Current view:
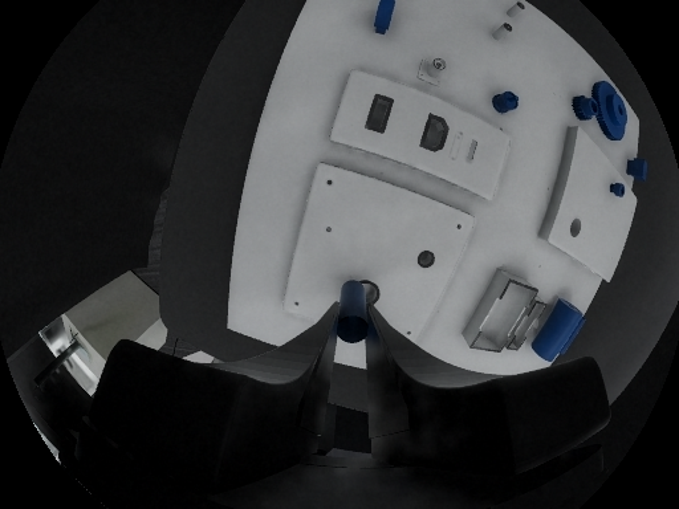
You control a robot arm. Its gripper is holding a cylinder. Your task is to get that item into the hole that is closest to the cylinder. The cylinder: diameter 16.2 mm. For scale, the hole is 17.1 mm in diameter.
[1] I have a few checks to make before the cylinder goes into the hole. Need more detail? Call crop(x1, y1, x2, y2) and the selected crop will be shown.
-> crop(270, 230, 410, 370)
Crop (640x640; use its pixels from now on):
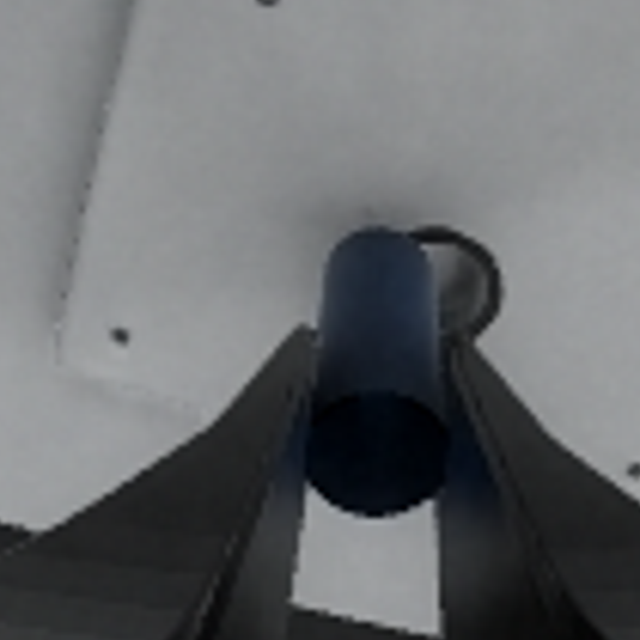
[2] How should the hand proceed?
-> Swing the cylinder's rear end 5° away from the viewer, pivoting on its leading end. Move the cylinder 8.1 mm to the right and 6.2 mm away from the viewer. Then push it straight in.
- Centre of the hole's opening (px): (433, 292)
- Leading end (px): (378, 277)
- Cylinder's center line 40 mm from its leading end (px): (376, 412)
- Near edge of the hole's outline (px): (432, 243)
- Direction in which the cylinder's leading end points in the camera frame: [0.06, -0.24, 0.97]
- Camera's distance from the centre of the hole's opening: 17.2 cm
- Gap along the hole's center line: 5.8 mm
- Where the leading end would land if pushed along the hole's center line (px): (378, 259)
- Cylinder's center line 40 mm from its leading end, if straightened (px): (376, 440)
